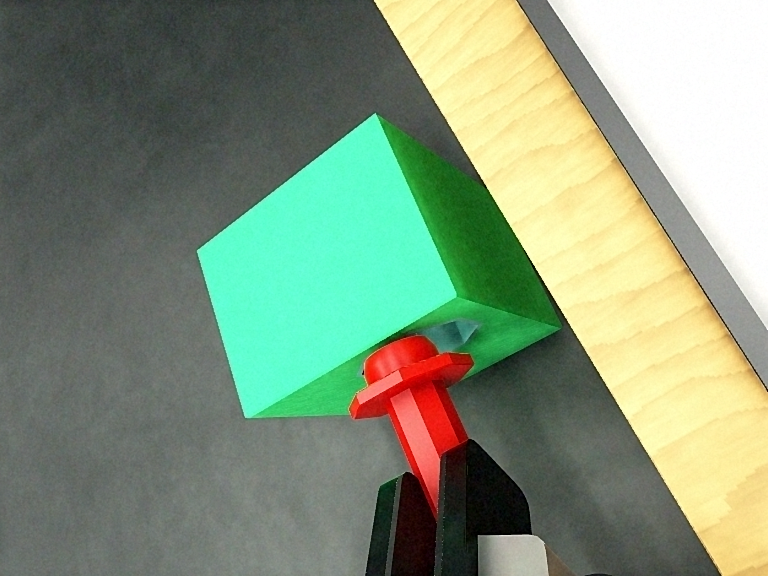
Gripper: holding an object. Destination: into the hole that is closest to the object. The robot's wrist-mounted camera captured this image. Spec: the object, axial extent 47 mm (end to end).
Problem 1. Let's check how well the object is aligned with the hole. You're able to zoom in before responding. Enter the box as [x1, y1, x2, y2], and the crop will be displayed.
[210, 220, 530, 540]
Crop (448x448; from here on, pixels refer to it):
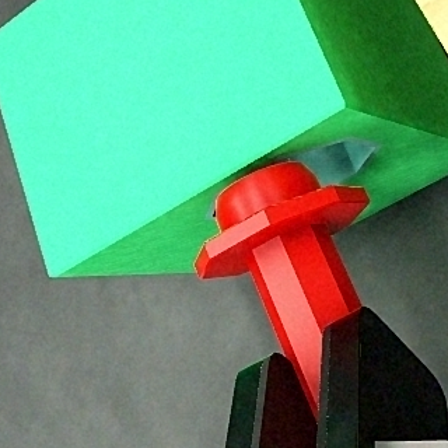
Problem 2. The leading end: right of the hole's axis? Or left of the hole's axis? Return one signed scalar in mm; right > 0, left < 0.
-5.4
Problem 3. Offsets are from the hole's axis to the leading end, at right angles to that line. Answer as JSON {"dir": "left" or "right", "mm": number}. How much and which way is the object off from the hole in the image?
{"dir": "left", "mm": 5.4}
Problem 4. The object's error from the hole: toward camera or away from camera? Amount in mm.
Toward camera, 15.9 mm.
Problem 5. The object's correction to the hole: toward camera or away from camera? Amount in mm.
Away from camera, 15.9 mm.
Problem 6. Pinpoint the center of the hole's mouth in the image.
[293, 182]
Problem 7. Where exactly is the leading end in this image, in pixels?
[259, 182]
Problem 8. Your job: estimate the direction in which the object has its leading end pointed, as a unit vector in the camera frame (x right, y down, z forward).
[-0.38, -0.86, 0.34]
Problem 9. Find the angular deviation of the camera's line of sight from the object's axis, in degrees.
75 degrees
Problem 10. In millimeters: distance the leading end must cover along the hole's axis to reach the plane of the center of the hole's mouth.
2.3 mm
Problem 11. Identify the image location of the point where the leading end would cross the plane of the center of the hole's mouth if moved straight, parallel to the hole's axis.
[254, 170]
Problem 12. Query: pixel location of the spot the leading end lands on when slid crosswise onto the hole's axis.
[298, 193]
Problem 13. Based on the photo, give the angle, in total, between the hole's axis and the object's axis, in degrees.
2 degrees
